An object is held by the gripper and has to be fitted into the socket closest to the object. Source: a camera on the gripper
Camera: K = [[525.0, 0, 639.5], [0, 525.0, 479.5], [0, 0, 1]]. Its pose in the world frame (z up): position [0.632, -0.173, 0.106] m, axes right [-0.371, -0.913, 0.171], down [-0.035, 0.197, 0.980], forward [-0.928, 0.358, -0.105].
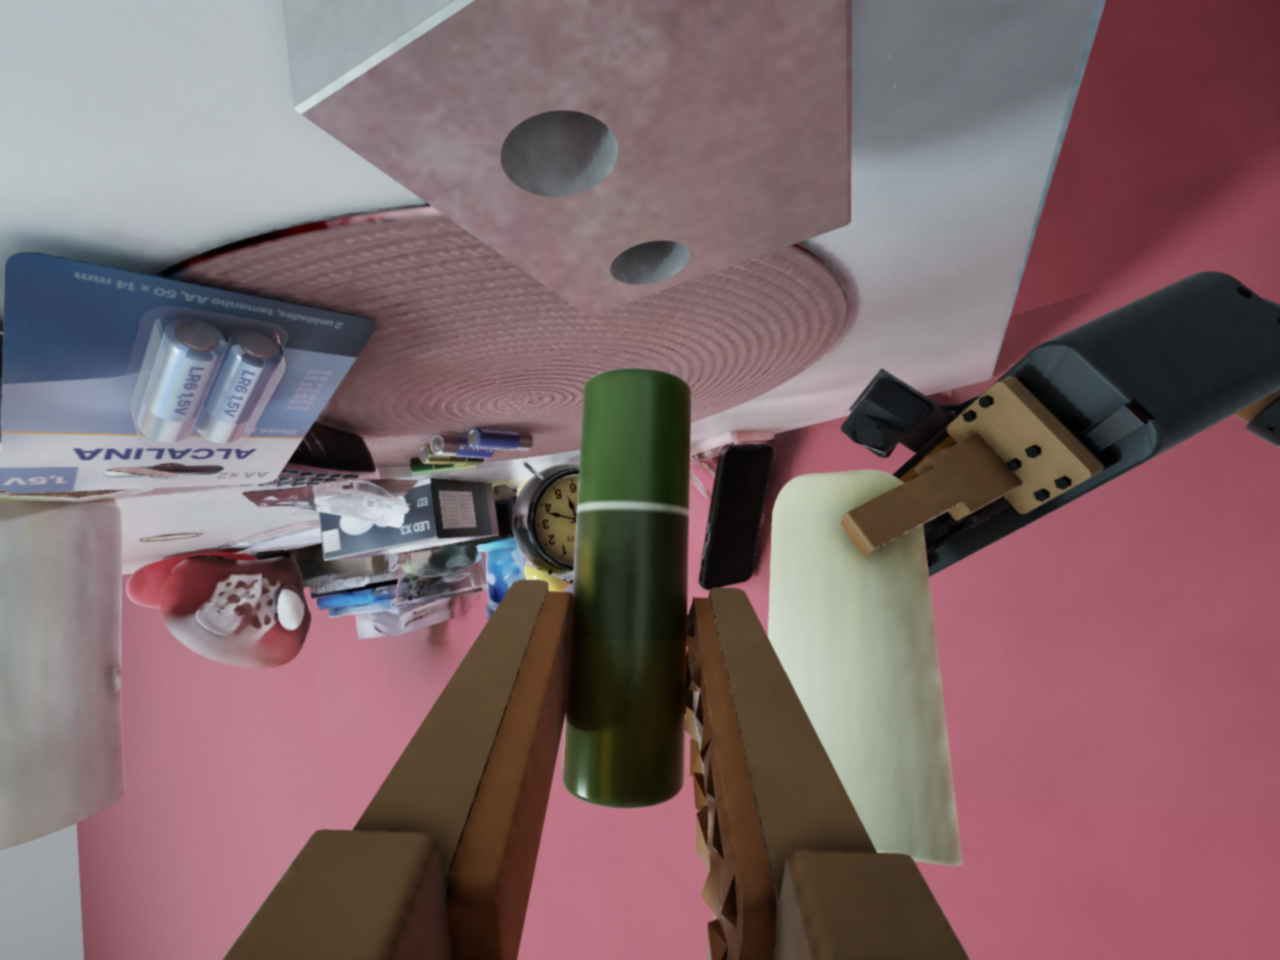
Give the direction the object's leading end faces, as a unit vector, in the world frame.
[-0.14, -0.16, -0.98]
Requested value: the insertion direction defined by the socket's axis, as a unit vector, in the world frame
[0.00, 0.00, -1.00]
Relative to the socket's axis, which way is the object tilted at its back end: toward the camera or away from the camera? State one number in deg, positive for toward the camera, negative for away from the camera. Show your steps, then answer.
If it were straight, the object would be seen about 73° from end-on
It's seen about 69° from end-on
Its back end leans 73 - 69 = 4° toward the camera, so its leading end points away from the camera
So: +4
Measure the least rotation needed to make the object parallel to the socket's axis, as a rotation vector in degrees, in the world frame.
[9, -8, 0]
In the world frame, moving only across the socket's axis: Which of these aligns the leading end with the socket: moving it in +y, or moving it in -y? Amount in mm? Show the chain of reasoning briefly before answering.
Move right ≈ -5.3 mm, along [-0.37, -0.93, 0.00]
Move away from the camera ≈ -0.1 mm, along [-0.93, 0.37, 0.00]
y: -5.3 × -0.93 + -0.1 × 0.37 = 4.9 mm
So: +y, 4.9 mm
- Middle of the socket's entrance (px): [560, 158]
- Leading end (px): [638, 376]
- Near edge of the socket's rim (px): [549, 111]
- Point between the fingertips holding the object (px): [627, 634]
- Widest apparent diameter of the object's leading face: 99 px
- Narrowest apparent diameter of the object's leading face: 37 px
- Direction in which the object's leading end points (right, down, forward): [0.03, -0.98, 0.18]
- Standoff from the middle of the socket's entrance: 32.6 mm
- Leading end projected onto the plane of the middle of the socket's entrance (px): [598, 152]
